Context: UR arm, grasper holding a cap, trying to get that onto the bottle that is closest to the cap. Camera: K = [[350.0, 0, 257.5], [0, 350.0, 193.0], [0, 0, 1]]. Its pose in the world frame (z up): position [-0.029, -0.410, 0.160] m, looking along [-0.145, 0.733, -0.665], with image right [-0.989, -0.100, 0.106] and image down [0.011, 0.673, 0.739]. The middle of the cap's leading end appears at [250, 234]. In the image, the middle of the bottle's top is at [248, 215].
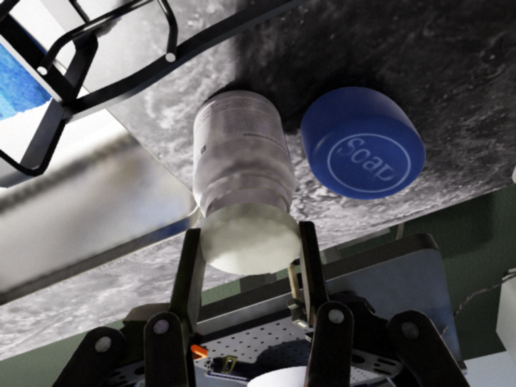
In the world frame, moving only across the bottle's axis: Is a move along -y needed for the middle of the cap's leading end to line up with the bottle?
yes

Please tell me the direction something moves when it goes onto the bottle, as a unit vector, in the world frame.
[0.00, 0.00, -1.00]

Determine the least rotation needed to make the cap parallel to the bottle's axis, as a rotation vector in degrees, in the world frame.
[0, -5, 0]

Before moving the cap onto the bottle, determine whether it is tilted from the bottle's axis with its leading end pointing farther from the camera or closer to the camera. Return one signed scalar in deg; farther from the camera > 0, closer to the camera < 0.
0.8

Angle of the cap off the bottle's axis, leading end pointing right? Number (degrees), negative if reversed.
4.8

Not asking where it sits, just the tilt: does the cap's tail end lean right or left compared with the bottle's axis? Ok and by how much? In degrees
left, 4.8°

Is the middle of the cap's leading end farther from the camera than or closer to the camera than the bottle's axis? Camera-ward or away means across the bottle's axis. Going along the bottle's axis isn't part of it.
farther

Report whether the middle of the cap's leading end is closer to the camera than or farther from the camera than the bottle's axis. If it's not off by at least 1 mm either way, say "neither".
farther

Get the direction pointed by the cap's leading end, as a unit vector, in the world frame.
[-0.08, 0.00, -1.00]
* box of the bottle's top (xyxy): [205, 186, 290, 239]
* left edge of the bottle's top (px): [205, 220]
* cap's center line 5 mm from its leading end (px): [250, 244]
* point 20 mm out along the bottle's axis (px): [252, 254]
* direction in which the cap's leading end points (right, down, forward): [-0.02, -0.74, 0.68]
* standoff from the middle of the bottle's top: 7 mm
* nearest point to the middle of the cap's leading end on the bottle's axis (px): [249, 228]
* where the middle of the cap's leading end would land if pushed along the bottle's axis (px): [248, 221]
